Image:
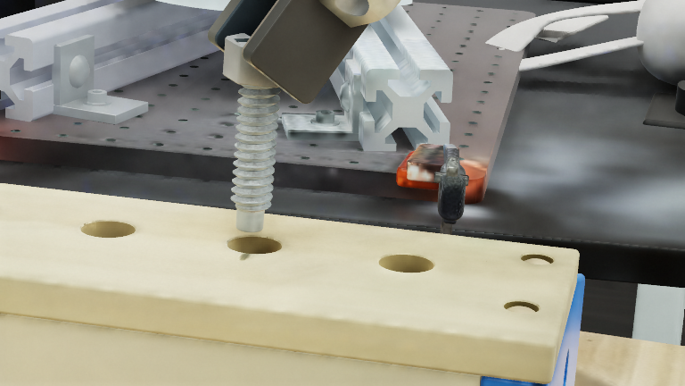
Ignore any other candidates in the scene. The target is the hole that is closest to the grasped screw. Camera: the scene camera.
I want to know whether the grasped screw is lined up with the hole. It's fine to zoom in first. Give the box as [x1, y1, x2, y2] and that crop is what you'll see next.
[140, 30, 390, 280]
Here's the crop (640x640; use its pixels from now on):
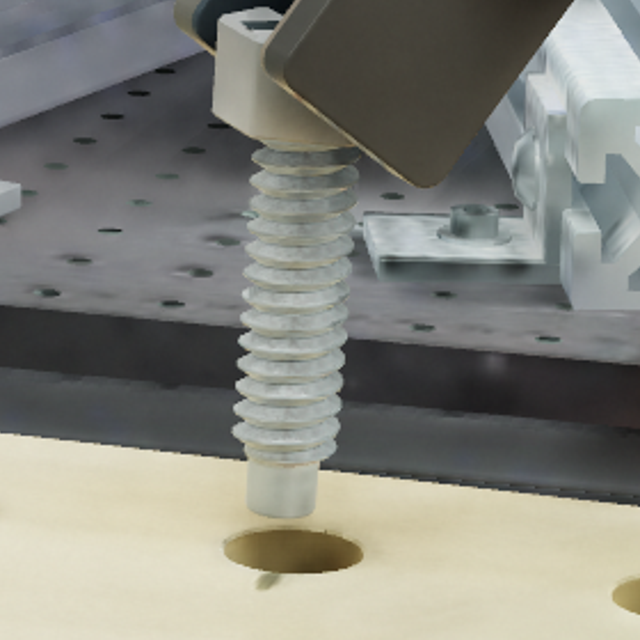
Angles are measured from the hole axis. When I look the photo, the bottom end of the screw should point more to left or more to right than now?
right
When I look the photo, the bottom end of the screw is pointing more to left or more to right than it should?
left
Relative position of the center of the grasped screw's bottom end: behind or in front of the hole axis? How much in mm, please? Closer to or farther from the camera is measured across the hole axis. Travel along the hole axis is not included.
Behind, 5 mm
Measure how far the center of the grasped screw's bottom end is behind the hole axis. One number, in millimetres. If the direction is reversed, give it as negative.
5
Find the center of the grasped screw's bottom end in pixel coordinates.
(280, 510)
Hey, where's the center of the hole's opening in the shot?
(293, 550)
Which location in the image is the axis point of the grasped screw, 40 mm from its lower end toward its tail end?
(307, 133)
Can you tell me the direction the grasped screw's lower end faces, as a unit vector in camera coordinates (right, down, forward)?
[-0.09, 0.95, 0.29]
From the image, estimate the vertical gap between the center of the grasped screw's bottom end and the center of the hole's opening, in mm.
2 mm
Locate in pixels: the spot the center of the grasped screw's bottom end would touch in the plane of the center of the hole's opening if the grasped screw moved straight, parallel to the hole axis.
(279, 532)
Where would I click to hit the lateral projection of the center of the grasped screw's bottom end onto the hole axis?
(294, 527)
